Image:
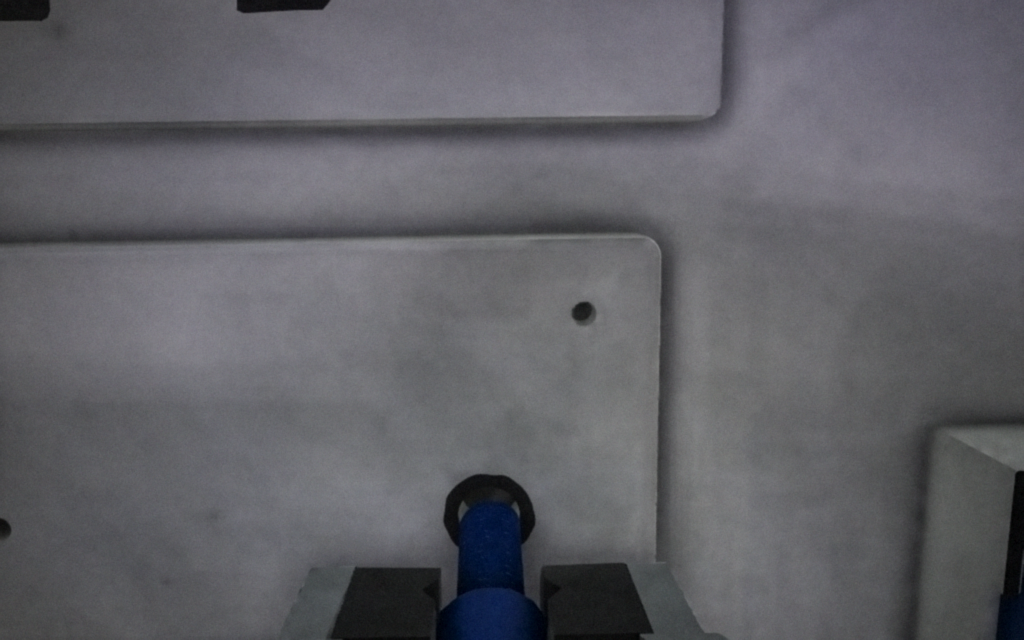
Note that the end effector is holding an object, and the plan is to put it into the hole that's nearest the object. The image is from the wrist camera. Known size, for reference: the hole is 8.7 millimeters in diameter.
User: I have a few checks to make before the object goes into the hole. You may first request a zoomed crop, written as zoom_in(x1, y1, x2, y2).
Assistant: zoom_in(340, 360, 620, 640)
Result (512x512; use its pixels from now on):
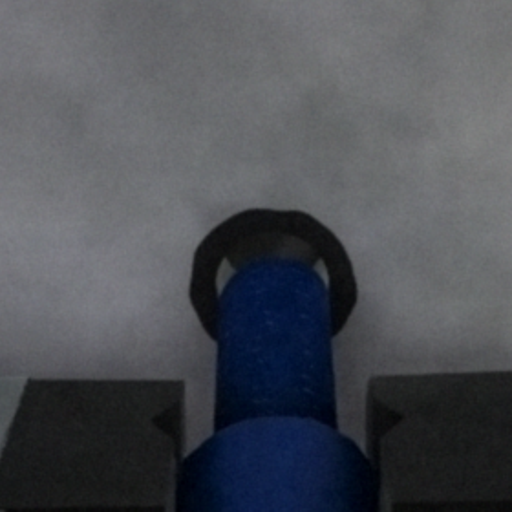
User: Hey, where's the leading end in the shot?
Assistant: (274, 298)
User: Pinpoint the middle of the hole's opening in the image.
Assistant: (272, 285)
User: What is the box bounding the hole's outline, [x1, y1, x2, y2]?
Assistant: [216, 231, 329, 338]
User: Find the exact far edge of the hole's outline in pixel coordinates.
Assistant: (271, 338)
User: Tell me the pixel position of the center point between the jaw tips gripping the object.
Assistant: (275, 466)
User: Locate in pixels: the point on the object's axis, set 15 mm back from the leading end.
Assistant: (275, 439)
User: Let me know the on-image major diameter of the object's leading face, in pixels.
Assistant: 110
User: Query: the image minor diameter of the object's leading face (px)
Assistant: 91
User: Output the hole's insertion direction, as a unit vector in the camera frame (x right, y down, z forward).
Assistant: [-0.02, -0.17, 0.99]
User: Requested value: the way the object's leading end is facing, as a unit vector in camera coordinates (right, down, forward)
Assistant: [-0.04, -0.36, 0.93]
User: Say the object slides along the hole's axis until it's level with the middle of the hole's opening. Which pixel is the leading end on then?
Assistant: (274, 279)
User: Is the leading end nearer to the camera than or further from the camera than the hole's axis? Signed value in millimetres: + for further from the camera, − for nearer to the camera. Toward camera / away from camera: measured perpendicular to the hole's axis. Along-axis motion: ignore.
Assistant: -0.5
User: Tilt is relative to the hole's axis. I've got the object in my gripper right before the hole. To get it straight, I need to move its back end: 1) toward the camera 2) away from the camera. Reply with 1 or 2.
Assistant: 1
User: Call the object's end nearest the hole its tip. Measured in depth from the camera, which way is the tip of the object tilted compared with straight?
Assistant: Toward the camera
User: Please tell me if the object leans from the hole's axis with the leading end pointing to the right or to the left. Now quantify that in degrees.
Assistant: 1° left
